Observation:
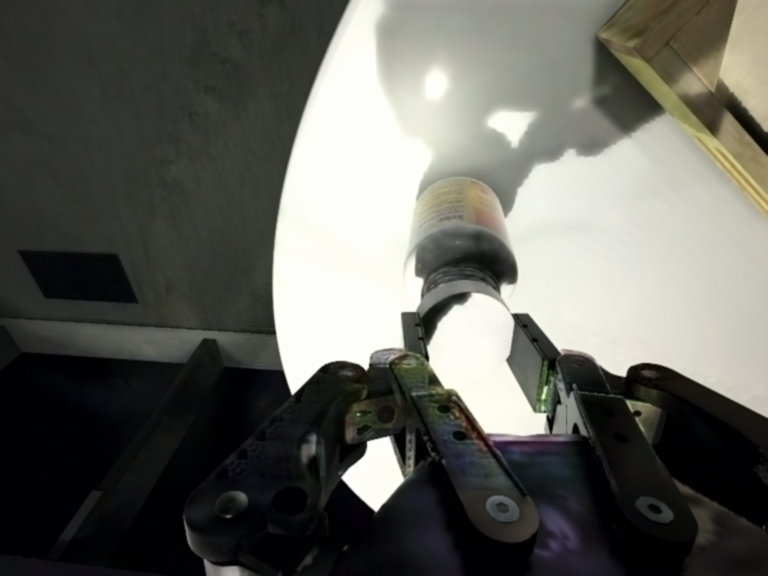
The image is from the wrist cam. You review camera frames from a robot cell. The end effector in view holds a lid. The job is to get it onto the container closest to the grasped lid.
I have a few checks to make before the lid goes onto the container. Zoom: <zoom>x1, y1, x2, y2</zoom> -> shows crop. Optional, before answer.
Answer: <zoom>400, 210, 550, 360</zoom>
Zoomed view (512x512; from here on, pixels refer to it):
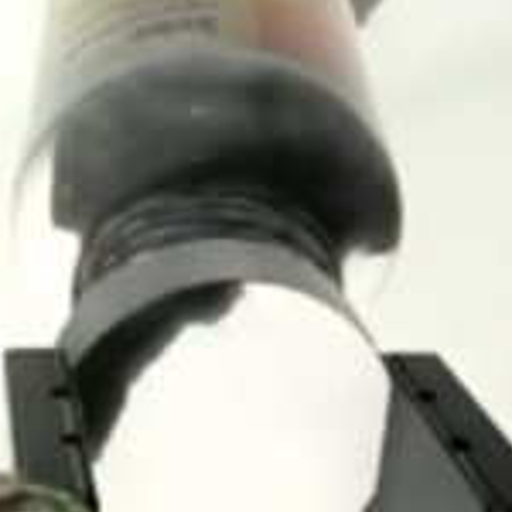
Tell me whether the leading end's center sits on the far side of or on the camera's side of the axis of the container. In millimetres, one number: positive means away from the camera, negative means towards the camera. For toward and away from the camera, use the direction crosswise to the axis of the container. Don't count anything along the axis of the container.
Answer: -5
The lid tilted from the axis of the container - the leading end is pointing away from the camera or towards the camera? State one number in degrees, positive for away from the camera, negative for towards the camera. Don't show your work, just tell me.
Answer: +12.1
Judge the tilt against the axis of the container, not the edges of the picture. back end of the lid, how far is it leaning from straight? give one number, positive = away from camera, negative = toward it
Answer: -12.1°
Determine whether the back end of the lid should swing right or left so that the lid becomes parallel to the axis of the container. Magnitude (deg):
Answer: left, 8.8 degrees
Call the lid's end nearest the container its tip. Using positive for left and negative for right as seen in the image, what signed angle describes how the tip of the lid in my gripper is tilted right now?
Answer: 8.8°
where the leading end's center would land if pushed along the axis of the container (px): (204, 320)
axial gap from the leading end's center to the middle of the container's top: 14 mm
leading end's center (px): (207, 391)
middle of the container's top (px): (207, 349)
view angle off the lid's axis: 29.7 degrees
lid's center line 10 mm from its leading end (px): (222, 432)
